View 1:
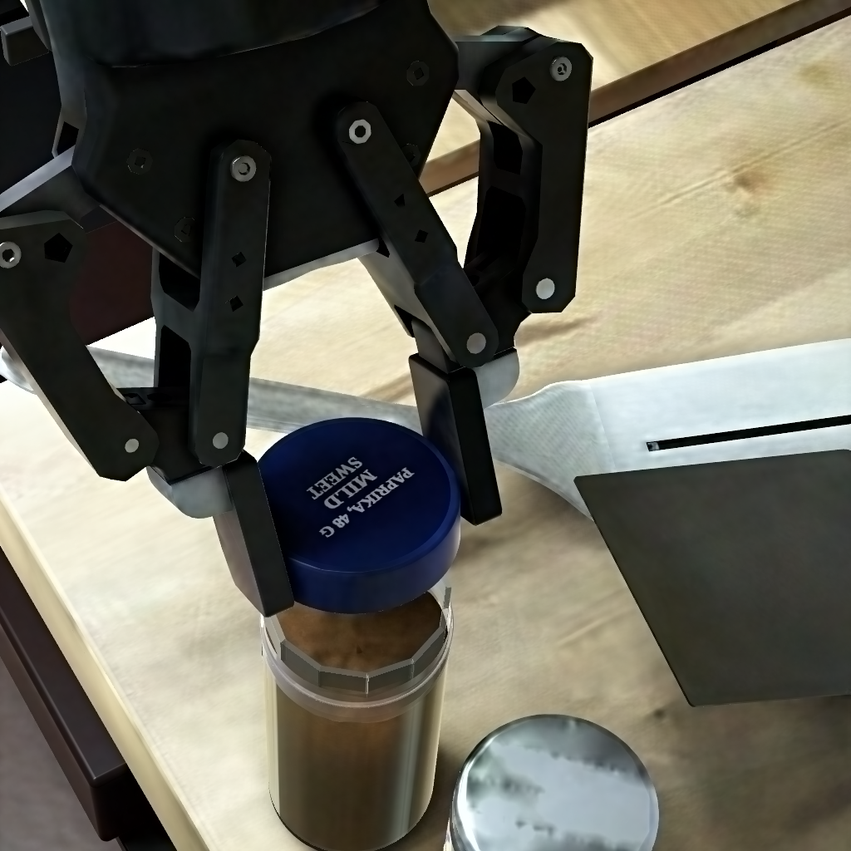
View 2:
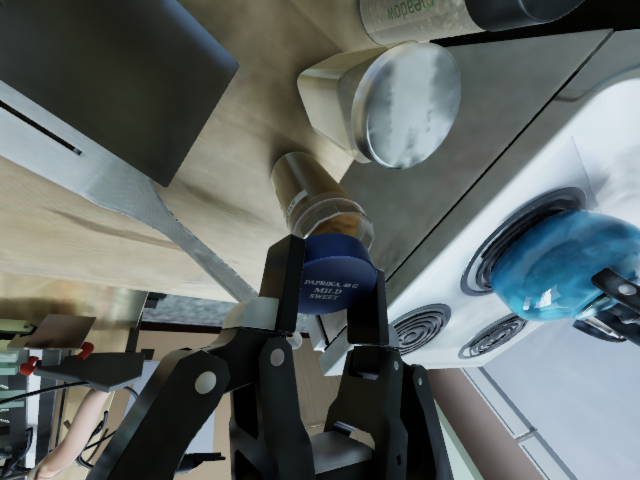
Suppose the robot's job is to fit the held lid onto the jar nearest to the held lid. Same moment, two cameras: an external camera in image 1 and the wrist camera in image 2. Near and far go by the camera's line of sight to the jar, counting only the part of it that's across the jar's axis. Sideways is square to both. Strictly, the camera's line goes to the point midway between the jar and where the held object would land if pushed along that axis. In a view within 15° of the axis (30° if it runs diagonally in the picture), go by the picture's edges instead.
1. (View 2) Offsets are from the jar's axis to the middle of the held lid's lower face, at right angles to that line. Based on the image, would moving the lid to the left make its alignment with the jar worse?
Yes
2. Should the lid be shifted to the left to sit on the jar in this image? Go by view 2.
No
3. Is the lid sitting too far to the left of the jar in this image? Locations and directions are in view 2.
Yes
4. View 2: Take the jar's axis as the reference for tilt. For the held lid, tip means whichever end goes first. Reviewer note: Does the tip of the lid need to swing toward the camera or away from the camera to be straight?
The tip needs to swing 3° away from the camera.
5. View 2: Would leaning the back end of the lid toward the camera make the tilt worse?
No
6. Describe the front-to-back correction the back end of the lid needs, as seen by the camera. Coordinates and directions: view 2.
Leaning toward the camera
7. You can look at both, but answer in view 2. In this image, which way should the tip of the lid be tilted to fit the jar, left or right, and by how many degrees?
Left, 9 degrees
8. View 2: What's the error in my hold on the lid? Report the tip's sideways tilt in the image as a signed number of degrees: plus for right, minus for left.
9°
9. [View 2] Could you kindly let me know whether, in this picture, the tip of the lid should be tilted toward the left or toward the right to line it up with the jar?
The tip should be tilted toward the left.
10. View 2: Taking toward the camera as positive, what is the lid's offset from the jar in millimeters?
-2.1 mm
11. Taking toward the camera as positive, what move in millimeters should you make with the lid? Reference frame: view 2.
2.1 mm
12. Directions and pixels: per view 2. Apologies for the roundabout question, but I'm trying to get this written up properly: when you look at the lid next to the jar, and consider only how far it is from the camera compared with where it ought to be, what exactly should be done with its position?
Move it closer to the camera
